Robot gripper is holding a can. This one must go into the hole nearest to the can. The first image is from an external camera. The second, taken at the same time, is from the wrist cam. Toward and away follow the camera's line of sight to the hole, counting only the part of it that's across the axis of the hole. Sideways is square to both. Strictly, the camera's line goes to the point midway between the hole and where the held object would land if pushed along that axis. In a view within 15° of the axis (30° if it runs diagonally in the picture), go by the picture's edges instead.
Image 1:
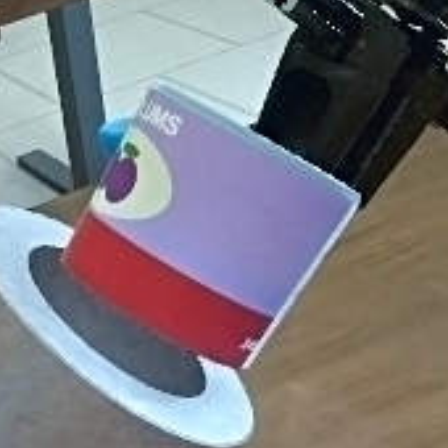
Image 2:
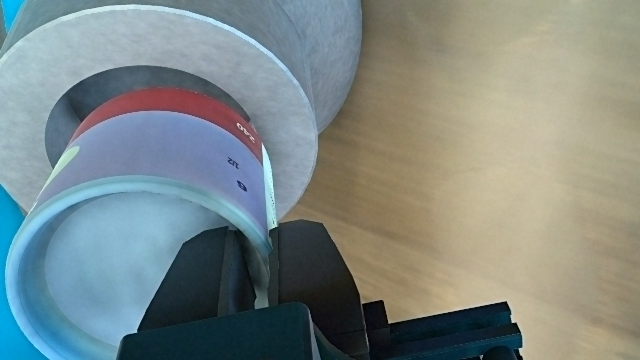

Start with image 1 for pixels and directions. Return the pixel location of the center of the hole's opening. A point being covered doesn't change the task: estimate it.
(119, 319)
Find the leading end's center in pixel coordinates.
(153, 312)
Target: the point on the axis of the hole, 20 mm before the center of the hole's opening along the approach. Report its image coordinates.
(161, 267)
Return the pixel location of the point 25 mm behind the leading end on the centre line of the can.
(198, 237)
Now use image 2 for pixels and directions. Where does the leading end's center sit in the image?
(170, 180)
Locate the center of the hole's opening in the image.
(154, 152)
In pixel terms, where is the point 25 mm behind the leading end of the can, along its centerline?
(161, 226)
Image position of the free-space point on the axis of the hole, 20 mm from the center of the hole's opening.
(149, 197)
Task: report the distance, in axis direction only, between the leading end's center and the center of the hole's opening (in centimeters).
0.83
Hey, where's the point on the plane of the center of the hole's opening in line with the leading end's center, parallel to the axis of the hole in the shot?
(172, 162)
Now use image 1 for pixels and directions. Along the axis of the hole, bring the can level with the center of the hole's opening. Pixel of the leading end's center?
(136, 333)
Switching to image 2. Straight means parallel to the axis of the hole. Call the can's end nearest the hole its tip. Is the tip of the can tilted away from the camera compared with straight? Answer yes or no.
yes
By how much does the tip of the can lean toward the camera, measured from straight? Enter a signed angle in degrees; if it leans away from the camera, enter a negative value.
-12°
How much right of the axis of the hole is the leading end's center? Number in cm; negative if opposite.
0.58
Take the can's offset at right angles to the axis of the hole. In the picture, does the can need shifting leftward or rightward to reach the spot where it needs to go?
It needs shifting leftward.
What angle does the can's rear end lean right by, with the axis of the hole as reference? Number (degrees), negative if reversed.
-3
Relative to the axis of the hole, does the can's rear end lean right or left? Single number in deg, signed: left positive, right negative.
3
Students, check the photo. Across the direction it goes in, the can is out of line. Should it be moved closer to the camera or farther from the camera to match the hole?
Closer
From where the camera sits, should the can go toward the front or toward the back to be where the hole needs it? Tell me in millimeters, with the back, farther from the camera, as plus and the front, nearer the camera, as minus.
-3.3 mm
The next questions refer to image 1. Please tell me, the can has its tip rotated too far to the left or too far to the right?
Too far to the right.
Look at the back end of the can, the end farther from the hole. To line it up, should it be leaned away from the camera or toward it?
Toward it
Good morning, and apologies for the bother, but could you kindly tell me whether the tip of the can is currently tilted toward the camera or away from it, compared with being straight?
Toward
